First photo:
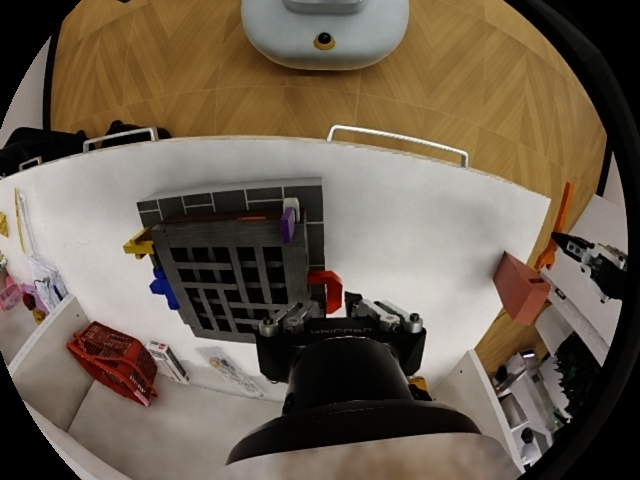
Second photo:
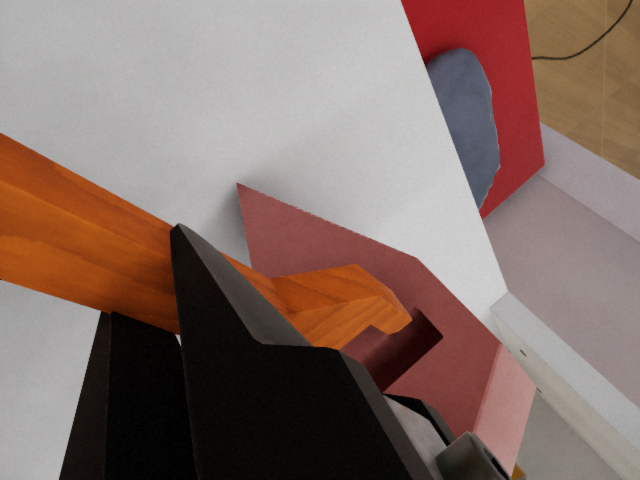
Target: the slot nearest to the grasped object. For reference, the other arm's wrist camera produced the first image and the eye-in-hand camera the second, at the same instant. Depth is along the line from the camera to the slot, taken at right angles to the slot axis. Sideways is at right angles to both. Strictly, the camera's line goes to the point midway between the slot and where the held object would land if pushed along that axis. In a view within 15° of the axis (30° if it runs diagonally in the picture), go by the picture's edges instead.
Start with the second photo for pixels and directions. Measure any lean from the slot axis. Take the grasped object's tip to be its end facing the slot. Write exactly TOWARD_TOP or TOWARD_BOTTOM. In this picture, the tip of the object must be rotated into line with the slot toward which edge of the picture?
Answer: TOWARD_BOTTOM

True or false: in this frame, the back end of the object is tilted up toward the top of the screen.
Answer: False

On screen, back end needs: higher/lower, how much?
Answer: Higher, 1.9°

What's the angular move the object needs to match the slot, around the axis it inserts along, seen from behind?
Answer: 5.1 degrees counterclockwise

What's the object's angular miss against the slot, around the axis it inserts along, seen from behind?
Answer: 5.1 degrees clockwise

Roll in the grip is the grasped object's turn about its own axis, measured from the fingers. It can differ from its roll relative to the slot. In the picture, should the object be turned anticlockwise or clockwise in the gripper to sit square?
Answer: anticlockwise
